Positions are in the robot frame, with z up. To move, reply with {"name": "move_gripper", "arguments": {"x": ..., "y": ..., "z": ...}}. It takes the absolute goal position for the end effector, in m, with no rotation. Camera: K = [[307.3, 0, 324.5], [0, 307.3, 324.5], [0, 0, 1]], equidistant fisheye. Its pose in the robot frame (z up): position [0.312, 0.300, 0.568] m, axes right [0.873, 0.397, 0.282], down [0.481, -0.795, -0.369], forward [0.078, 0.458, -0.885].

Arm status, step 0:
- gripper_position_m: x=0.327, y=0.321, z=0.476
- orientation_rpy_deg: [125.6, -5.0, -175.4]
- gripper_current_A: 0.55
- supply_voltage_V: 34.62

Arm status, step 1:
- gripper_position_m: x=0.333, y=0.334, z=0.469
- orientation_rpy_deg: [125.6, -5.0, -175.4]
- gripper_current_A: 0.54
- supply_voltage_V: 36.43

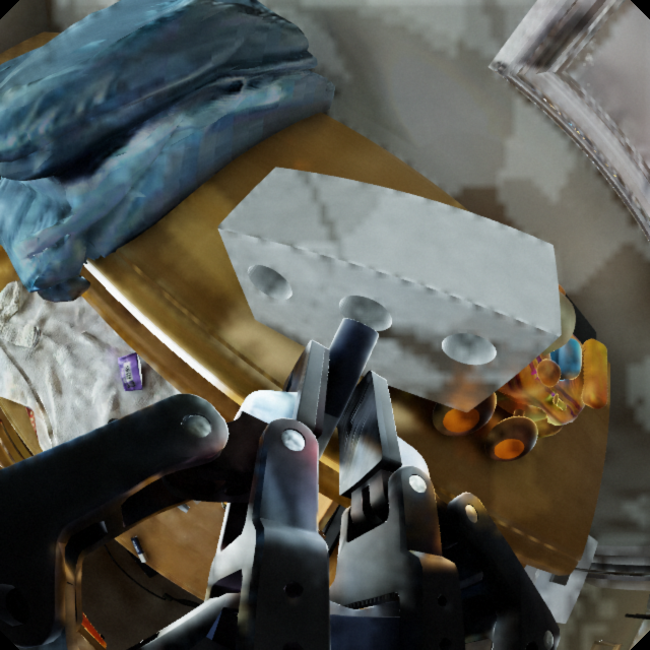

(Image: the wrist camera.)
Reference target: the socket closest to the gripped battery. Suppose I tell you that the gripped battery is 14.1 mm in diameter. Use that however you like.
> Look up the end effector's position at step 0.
x=0.327, y=0.321, z=0.476
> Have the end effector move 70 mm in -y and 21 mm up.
{"name": "move_gripper", "arguments": {"x": 0.333, "y": 0.264, "z": 0.490}}
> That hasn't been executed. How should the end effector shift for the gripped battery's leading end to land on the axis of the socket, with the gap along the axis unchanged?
{"name": "move_gripper", "arguments": {"x": 0.332, "y": 0.334, "z": 0.471}}
